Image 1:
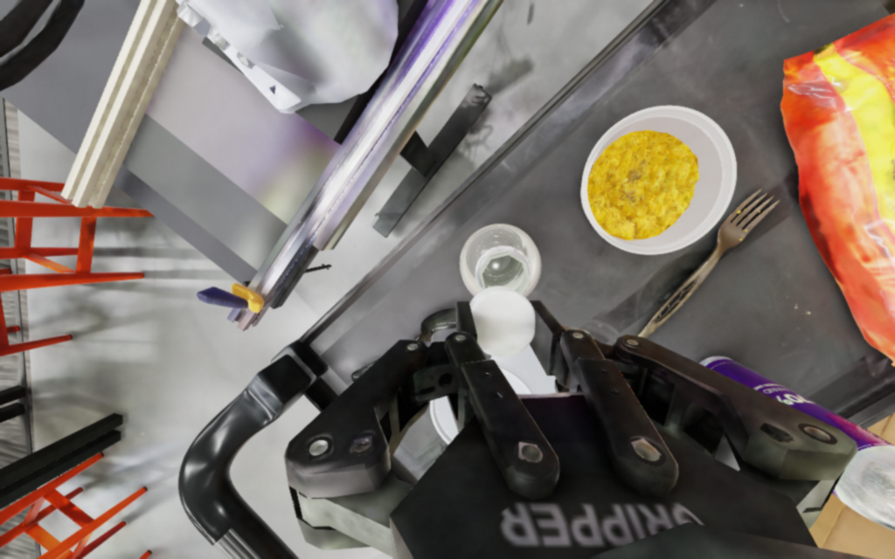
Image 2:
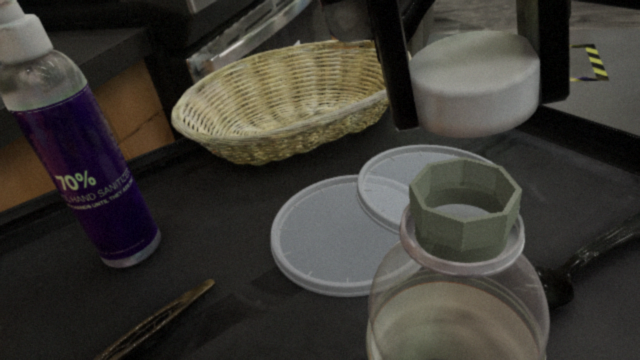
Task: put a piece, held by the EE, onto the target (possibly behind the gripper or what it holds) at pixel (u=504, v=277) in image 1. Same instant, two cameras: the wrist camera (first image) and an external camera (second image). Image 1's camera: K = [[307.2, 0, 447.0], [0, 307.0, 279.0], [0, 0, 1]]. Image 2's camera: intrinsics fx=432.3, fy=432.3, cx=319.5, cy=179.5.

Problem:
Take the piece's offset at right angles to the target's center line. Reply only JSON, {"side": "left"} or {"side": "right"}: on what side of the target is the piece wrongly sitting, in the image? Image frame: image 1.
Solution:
{"side": "left"}
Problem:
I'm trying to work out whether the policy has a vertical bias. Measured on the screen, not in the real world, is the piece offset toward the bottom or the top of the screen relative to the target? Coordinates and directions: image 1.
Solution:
Bottom
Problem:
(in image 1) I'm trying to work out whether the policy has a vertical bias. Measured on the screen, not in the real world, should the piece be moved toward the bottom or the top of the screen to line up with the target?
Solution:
Top
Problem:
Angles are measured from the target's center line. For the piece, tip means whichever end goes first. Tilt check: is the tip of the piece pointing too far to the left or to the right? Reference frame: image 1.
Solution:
left
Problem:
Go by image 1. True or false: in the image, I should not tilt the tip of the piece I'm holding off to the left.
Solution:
True
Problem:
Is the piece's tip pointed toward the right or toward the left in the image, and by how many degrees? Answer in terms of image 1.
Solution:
Toward the left, 7°
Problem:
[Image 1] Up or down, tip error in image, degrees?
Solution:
Down 5°
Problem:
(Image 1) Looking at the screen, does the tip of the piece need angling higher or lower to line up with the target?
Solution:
Higher
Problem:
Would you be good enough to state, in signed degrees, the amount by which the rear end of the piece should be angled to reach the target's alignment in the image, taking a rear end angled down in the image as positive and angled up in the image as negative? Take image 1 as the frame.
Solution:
+5°
